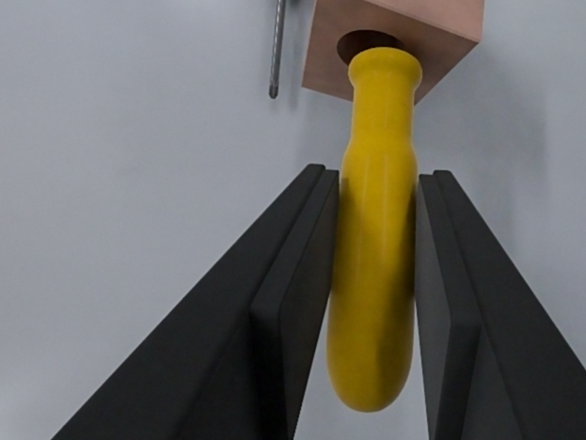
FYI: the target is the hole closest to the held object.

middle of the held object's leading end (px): (385, 67)
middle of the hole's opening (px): (374, 55)
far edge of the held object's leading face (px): (381, 86)
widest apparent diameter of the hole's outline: 76 px
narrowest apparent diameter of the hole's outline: 45 px
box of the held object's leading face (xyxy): [349, 44, 421, 86]
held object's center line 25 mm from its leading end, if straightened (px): (369, 156)
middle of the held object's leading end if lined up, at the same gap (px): (372, 67)
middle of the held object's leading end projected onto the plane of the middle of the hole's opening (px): (387, 56)
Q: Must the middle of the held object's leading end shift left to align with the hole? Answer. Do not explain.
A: yes
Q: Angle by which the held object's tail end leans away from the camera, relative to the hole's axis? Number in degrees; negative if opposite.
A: -1
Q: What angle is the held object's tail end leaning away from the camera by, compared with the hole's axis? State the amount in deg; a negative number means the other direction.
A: -1
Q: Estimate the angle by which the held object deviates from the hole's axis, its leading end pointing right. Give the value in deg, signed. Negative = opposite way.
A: -6
